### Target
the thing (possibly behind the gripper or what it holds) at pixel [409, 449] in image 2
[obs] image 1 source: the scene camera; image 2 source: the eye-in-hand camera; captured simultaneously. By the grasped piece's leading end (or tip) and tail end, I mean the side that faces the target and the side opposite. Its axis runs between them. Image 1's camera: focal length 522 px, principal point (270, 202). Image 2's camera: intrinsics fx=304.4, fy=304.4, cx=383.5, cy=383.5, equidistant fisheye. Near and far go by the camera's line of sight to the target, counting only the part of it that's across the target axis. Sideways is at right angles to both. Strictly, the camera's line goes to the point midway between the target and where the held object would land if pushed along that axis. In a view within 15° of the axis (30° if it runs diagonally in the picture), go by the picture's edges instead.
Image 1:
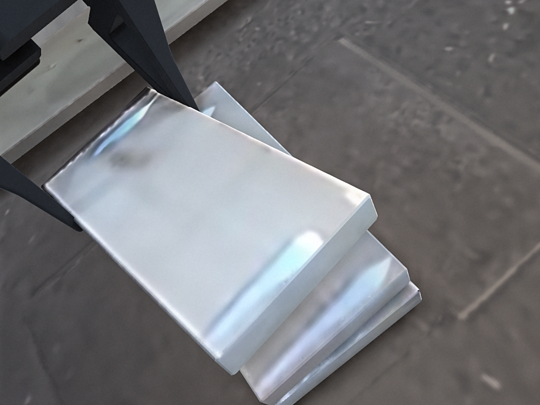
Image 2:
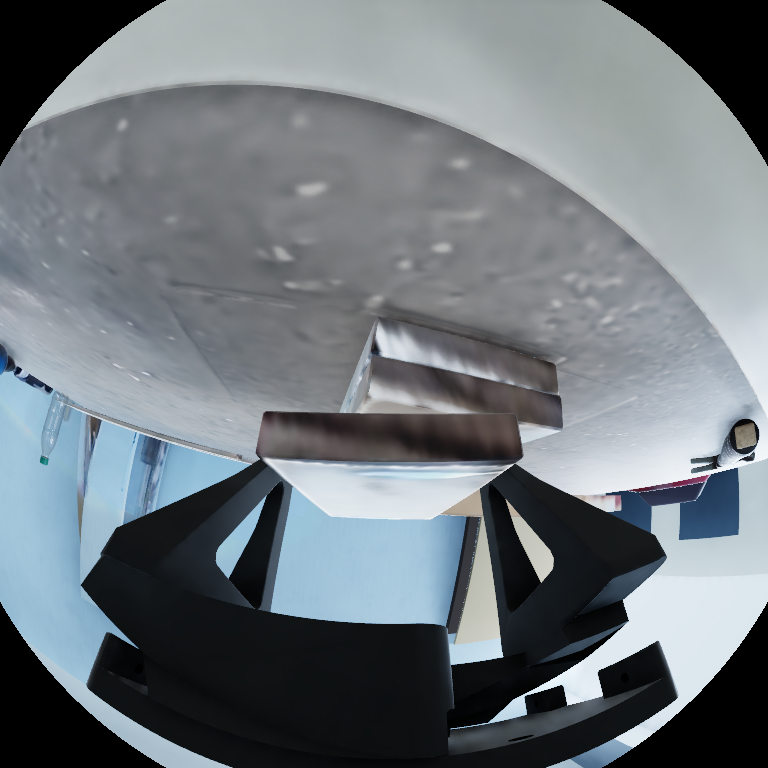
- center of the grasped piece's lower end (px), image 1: (189, 207)
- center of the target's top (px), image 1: (233, 211)
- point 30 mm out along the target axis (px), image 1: (207, 181)
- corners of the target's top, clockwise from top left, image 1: (105, 169), (215, 79), (411, 271), (259, 402)
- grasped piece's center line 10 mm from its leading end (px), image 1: (178, 194)
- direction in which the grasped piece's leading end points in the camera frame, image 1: [0.36, 0.59, 0.72]
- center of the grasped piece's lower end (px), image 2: (383, 476)
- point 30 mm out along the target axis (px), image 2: (403, 503)
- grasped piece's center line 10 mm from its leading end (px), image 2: (383, 495)
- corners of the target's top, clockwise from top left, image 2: (361, 393), (564, 431), (426, 469), (331, 454)
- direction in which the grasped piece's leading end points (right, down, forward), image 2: [0.02, -0.86, 0.52]
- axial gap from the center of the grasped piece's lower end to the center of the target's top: 17 mm
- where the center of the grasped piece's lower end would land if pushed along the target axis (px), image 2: (387, 444)
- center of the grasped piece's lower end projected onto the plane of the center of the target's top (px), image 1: (205, 223)

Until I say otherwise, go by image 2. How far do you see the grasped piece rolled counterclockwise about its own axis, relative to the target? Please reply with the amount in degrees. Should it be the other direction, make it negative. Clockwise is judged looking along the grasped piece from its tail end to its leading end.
12

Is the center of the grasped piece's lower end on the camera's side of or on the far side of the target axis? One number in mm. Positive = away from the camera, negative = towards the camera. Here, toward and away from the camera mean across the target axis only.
-9

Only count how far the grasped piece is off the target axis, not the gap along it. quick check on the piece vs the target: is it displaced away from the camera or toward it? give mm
toward the camera, 9 mm

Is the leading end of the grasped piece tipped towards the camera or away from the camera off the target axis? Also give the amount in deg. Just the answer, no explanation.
9° away

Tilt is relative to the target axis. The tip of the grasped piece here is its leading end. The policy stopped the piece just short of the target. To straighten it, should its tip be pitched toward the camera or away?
Its tip should be pitched toward the camera.

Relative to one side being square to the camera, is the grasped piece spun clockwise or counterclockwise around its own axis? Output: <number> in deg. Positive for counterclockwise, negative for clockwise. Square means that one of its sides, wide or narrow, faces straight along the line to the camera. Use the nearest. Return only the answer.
-1

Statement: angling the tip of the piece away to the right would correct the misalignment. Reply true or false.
true

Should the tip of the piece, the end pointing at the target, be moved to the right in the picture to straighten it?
Yes
